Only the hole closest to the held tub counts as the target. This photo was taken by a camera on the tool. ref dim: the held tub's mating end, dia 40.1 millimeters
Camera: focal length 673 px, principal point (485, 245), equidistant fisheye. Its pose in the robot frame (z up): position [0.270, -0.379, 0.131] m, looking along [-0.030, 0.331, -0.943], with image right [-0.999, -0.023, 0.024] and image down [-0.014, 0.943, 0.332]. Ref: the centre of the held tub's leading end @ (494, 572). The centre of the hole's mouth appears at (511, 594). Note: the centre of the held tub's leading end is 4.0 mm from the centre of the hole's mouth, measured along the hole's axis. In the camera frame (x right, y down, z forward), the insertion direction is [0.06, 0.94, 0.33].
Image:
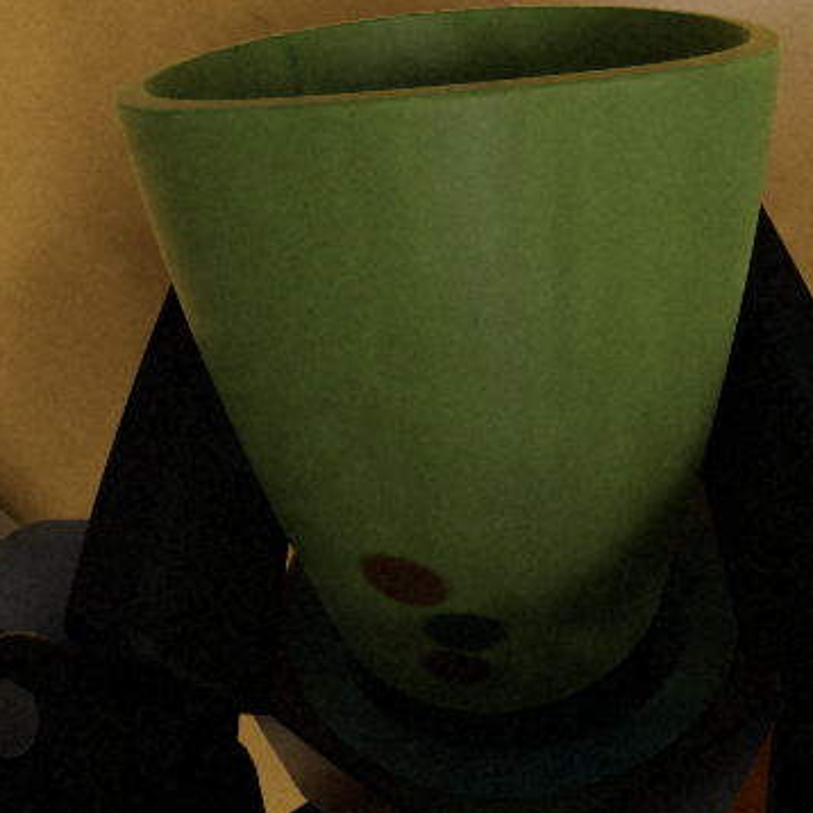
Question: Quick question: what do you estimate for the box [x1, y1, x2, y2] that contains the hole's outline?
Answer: [331, 483, 693, 749]

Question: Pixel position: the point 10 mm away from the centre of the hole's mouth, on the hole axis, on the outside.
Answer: (508, 534)

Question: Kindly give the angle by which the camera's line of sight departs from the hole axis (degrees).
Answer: 41

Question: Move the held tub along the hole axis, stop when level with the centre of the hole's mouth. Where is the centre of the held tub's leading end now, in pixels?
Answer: (496, 595)

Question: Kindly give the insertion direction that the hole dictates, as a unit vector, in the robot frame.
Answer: [-0.08, 1.00, 0.00]

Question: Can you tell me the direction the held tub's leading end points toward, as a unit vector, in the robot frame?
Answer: [-0.09, 0.99, -0.08]

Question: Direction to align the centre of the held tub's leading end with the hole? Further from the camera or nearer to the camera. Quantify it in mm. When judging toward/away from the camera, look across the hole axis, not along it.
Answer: 0.1 mm nearer

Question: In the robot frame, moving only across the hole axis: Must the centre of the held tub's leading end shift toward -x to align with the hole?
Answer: Yes

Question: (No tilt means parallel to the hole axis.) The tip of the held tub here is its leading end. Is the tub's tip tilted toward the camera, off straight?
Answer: No.

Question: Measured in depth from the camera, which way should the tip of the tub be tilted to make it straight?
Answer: Toward the camera

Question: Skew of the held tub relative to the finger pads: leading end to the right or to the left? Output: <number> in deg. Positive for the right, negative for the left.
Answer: -2

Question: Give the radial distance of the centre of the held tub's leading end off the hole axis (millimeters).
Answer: 1.7
